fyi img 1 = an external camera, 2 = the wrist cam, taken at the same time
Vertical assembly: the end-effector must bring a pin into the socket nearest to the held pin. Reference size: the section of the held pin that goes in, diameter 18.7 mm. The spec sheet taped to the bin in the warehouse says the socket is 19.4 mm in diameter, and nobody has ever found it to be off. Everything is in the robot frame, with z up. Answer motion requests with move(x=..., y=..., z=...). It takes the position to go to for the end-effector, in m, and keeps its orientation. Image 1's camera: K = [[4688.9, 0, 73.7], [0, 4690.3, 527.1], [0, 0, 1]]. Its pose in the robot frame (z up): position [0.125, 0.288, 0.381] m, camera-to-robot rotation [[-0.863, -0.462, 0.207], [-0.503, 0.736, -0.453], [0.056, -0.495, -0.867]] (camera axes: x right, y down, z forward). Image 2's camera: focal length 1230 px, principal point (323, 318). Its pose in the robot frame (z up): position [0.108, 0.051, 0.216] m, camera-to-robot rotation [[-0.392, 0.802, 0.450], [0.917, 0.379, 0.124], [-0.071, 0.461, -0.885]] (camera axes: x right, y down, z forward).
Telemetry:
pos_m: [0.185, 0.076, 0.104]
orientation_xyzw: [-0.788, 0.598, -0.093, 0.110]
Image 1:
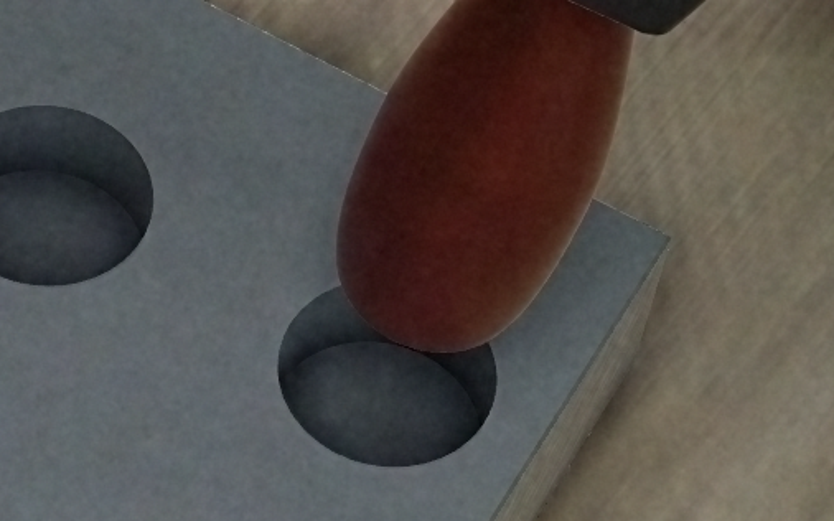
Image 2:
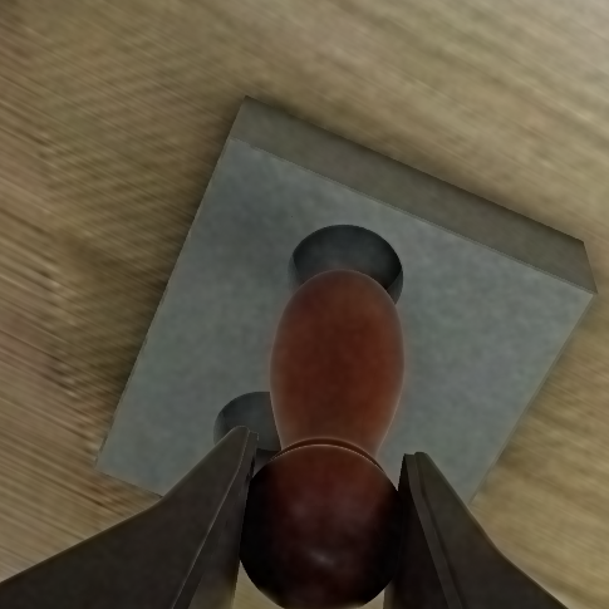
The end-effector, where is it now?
[0.185, 0.076, 0.104]
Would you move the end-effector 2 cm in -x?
move(x=0.165, y=0.076, z=0.104)
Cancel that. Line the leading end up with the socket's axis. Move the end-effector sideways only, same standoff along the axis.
move(x=0.187, y=0.076, z=0.104)
